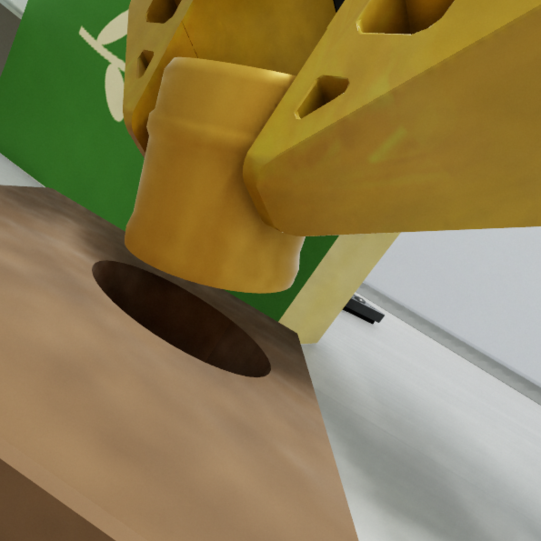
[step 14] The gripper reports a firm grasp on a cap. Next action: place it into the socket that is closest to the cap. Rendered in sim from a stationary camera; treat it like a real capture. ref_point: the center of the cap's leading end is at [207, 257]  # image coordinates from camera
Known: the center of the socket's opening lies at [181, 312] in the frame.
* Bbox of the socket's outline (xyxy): [91, 260, 270, 376]
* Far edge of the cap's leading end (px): [216, 238]
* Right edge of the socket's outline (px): [270, 366]
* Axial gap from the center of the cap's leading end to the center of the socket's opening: 10.0 mm
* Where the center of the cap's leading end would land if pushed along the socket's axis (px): [182, 299]

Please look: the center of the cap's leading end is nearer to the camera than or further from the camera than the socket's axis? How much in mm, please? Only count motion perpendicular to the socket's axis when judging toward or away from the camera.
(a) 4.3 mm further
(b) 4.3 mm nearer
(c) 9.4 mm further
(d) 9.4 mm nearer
c

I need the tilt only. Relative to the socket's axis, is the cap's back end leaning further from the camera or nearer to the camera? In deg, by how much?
Nearer, 8.5 degrees

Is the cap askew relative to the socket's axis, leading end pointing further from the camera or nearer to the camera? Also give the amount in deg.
Further, 8.5 degrees

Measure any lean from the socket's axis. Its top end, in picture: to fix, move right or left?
right

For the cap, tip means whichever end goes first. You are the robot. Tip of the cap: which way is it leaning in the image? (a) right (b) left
a
